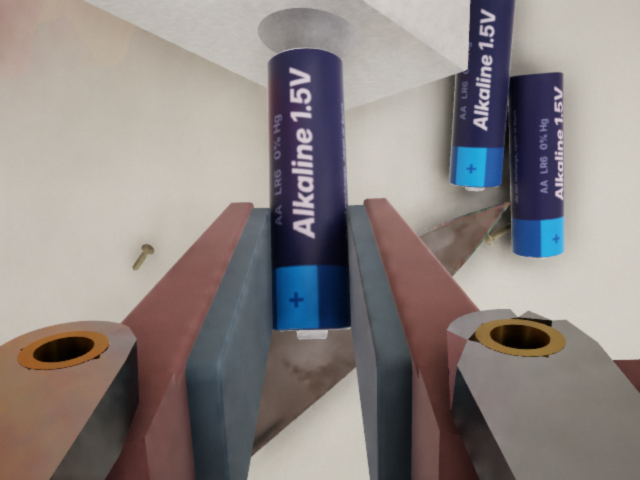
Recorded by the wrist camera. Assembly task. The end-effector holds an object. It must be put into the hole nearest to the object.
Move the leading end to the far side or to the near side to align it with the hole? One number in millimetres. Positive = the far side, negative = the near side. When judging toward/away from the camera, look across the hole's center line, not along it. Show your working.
Leading end at [304, 63], hole at [308, 37]
Gap along the axis ≈ 4.4 mm
Pushed straight in, it lands at [307, 41]
Its miss has a component of 4.7 px to the far side
Scale that way ≈ 2.81 px/mm
Offset = 4.7 / 2.81 = 1.7 mm
Final answer: -1.7

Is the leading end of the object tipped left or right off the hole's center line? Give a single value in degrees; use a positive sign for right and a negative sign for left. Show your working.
Leading end at [304, 63]
50 mm back along its center line: [312, 337]
If it were straight, that would be at [278, 335]
The difference has a component of 34.0 px right
At about 5.86 px/mm, that's 34.0 / 5.86 = 5.8 mm
Its rear end leans asin(5.8 / 50) = 7° that way, so its leading end points left
Final answer: -7

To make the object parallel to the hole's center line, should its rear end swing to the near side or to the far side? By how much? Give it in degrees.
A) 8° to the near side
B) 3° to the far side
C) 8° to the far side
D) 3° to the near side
D
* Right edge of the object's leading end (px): [342, 63]
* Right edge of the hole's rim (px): [358, 42]
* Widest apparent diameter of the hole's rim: 102 px
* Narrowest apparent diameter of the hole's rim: 53 px
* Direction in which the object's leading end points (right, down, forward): [-0.03, -0.99, 0.14]
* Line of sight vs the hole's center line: 60°
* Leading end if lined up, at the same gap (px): [306, 59]
